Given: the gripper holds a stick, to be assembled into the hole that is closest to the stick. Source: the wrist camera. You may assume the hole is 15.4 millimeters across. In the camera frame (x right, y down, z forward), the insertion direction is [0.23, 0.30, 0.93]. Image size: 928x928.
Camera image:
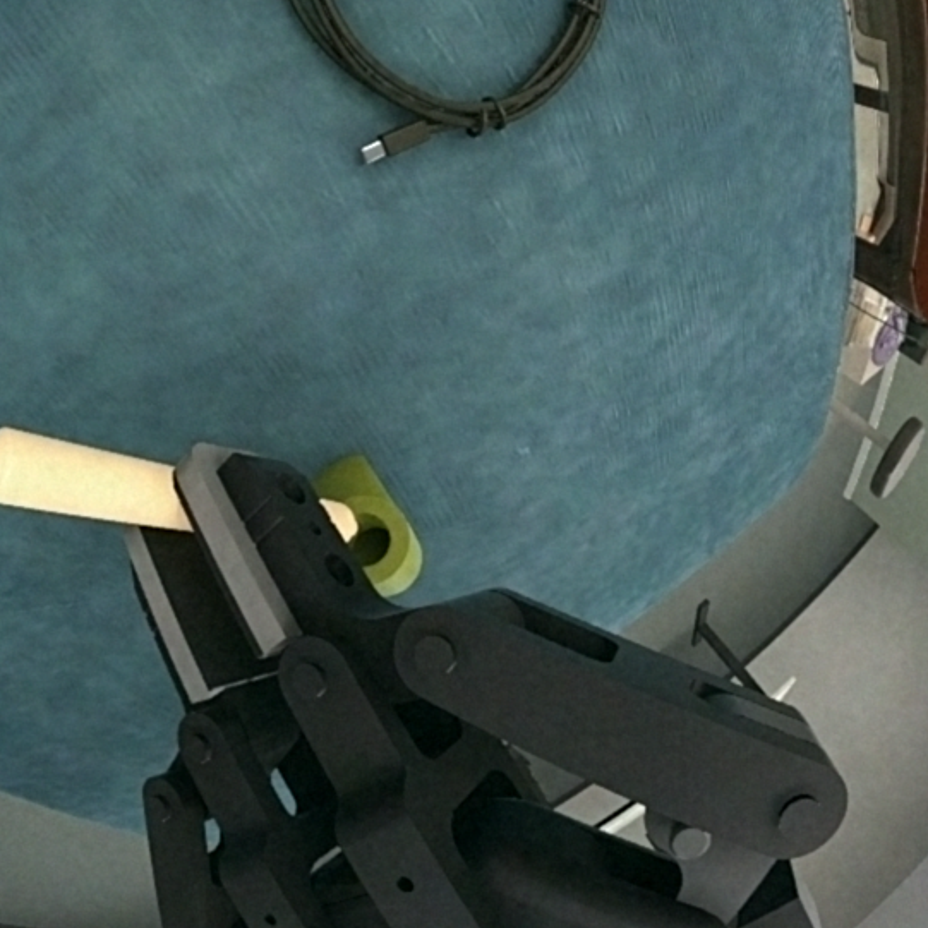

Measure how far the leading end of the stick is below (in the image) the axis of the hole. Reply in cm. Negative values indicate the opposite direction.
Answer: -0.03

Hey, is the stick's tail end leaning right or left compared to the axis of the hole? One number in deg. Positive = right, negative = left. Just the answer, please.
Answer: -23

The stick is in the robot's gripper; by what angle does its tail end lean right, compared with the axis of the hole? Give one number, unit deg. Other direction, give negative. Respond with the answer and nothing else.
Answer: -23

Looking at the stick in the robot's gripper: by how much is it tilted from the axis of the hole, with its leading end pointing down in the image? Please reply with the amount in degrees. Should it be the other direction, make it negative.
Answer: -4

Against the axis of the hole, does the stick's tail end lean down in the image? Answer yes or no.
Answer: Yes
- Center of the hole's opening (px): (363, 539)
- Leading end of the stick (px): (351, 527)
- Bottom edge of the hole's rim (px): (363, 567)
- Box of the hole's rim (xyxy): [336, 513, 390, 567]
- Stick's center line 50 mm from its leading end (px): (202, 502)
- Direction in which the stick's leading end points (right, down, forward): [0.58, 0.18, 0.79]

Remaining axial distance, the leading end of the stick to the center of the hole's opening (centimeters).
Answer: Hard to tell when looking along the axis: about 1.20 to 2.90 cm. A side view would settle it.
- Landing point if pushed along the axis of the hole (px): (363, 538)
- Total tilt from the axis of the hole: 23°
